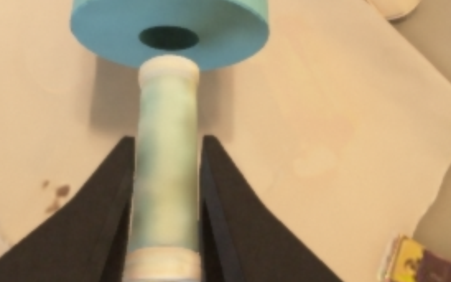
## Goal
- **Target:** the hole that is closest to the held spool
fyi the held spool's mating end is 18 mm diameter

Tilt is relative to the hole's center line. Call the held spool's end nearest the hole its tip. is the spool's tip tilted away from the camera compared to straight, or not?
yes

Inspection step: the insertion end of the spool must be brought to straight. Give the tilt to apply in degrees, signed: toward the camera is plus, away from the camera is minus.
11.7°
